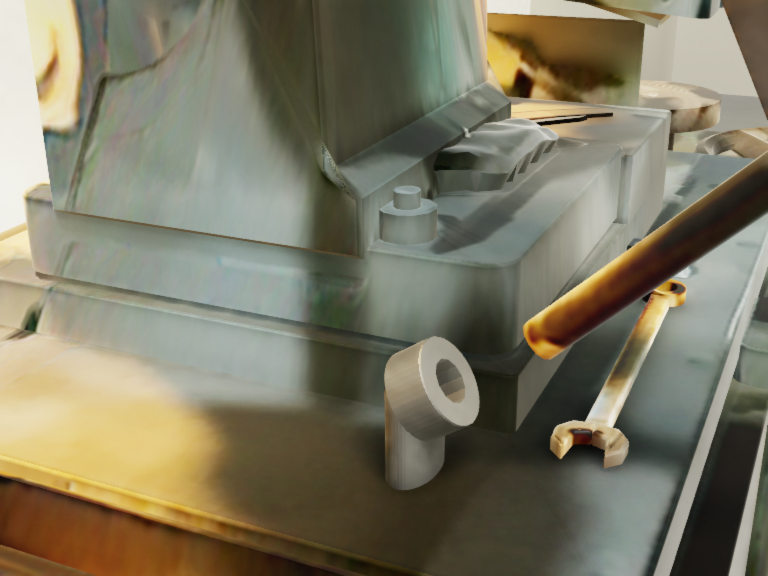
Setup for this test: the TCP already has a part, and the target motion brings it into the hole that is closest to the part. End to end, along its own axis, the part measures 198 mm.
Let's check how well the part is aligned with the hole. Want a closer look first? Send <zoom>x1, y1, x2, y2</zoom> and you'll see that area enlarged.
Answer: <zoom>390, 240, 700, 550</zoom>
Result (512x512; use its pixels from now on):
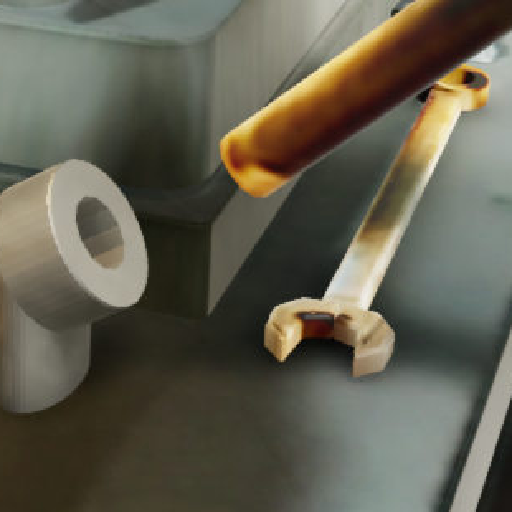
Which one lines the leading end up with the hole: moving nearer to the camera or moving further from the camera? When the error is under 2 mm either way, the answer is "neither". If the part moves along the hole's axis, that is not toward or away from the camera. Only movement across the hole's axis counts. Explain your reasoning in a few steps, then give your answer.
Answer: Leading end at (245, 166), hole at (100, 232)
Gap along the axis ≈ 33.2 mm
Pushed straight in, it lands at (98, 231)
Its miss has a component of 1.2 px nearer to the camera
Scale that way ≈ 2.75 px/mm
Offset = 1.2 / 2.75 = 0.4 mm
Answer: neither
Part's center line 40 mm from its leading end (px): (423, 43)
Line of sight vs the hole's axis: 59°
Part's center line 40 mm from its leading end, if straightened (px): (446, 77)
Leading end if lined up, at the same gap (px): (247, 167)
